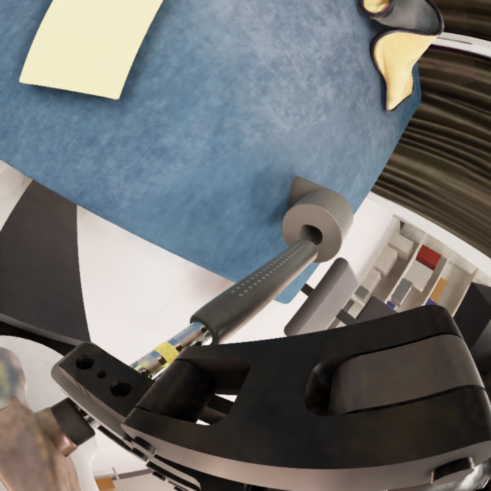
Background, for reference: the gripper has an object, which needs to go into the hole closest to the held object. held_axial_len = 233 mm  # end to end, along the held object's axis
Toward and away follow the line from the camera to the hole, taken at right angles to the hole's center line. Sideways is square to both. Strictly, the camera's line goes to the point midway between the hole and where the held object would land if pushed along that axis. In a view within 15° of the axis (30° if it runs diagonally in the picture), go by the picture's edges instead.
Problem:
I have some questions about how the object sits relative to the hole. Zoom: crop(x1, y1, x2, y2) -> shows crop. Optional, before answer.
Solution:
crop(230, 200, 360, 330)
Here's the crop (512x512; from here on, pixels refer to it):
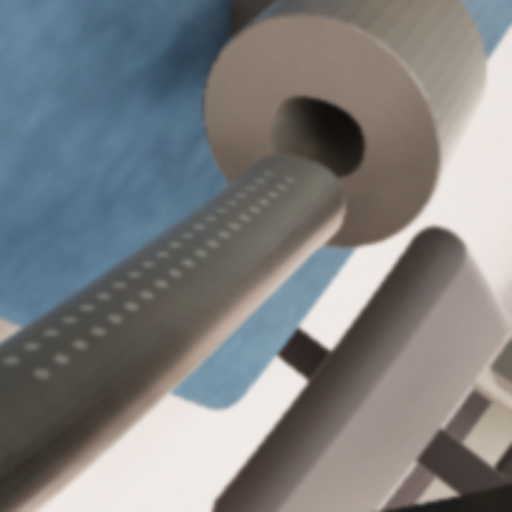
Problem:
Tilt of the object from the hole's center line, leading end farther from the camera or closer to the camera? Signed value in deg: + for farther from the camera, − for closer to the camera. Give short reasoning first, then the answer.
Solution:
If it were straight, the object would be seen about 39° from end-on
It's seen about 27° from end-on
Its rear end leans 39 - 27 = 12° closer to the camera, so its leading end points farther from the camera
So: 12
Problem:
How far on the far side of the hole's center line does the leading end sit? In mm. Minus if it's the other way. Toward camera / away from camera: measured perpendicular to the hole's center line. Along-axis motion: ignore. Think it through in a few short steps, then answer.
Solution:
Leading end at [298, 194], hole at [316, 137]
Gap along the axis ≈ 28.2 mm
Pushed straight in, it lands at [343, 137]
Its miss has a component of 17.6 px closer to the camera
Scale that way ≈ 3.34 px/mm
Offset = 17.6 / 3.34 = 5.3 mm
So: -5.3
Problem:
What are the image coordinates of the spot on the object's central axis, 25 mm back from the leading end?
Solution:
[254, 231]
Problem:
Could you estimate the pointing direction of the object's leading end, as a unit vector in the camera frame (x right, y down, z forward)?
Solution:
[0.56, -0.28, 0.78]
